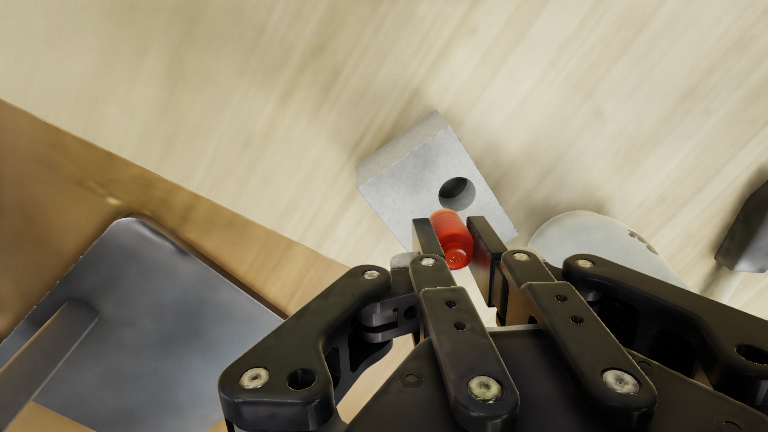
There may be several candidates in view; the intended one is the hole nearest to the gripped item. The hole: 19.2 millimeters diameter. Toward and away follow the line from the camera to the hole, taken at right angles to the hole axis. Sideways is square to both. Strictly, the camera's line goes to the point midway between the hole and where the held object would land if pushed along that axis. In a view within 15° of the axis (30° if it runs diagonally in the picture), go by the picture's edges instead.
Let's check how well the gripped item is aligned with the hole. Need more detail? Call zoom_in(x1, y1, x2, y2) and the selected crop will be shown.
zoom_in(350, 170, 490, 310)
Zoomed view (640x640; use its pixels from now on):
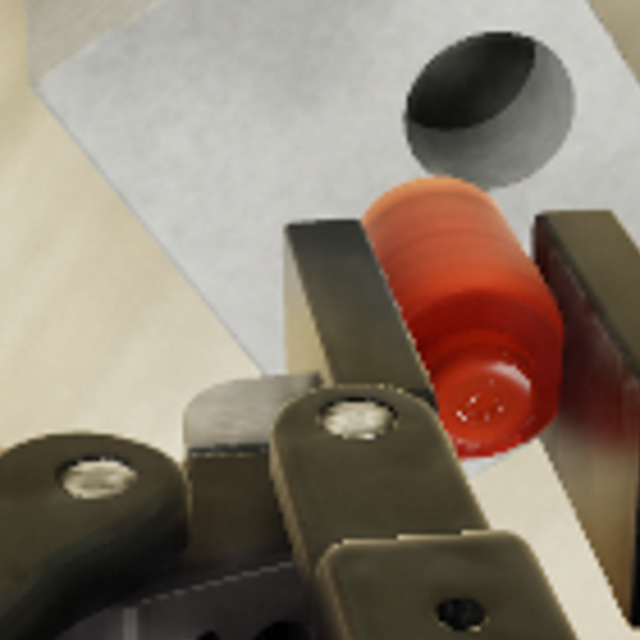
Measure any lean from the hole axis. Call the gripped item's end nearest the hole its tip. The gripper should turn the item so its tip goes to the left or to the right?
So the tip goes to the left.
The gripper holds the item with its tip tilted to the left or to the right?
The tip is tilted to the right.
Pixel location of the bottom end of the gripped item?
(429, 244)
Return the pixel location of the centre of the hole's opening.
(489, 112)
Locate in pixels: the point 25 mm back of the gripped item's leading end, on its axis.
(474, 383)
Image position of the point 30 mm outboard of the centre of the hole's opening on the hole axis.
(563, 236)
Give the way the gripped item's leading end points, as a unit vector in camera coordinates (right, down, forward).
[-0.03, -0.47, 0.88]
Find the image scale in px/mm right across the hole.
9.2
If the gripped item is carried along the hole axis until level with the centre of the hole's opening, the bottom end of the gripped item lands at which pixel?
(384, 145)
